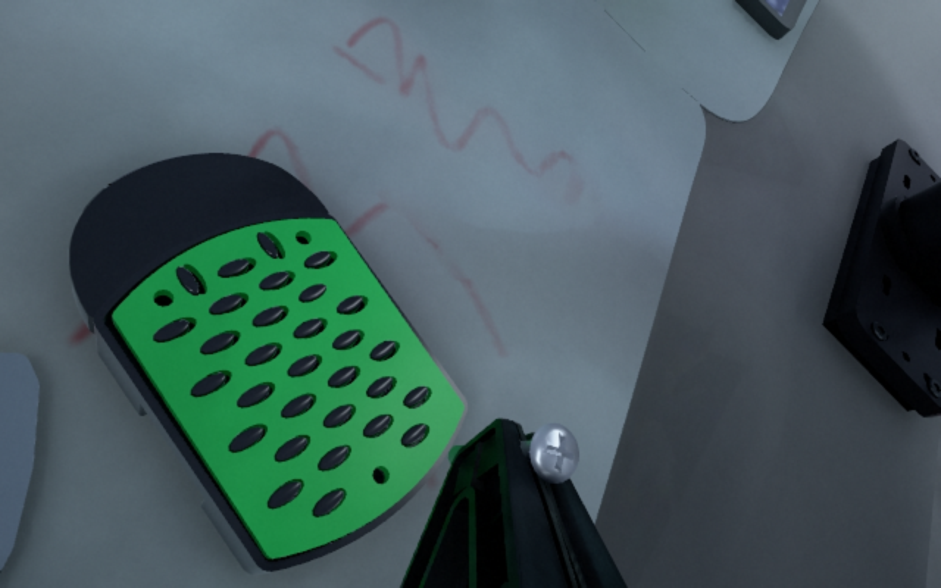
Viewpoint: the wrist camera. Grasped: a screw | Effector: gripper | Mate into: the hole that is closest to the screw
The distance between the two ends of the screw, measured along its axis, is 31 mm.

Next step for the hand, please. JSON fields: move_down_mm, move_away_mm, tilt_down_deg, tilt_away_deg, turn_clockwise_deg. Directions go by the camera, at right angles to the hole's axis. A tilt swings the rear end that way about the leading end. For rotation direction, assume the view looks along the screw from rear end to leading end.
{"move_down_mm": -3.1, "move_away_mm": 4.0, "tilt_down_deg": -9, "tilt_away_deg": 4, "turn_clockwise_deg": 0}

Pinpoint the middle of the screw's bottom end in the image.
(457, 456)

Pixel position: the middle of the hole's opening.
(381, 475)

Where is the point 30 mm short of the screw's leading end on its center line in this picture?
(556, 452)

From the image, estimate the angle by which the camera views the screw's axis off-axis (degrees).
26°

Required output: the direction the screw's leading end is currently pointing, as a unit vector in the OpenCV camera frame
[-0.46, 0.24, 0.85]

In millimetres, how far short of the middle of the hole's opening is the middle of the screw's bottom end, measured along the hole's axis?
46.9 mm

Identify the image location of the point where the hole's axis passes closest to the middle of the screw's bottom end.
(468, 431)

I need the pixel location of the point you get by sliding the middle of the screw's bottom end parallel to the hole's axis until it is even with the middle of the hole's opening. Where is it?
(371, 494)

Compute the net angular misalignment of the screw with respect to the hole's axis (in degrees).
10°

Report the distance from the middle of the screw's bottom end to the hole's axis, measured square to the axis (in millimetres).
5.1 mm
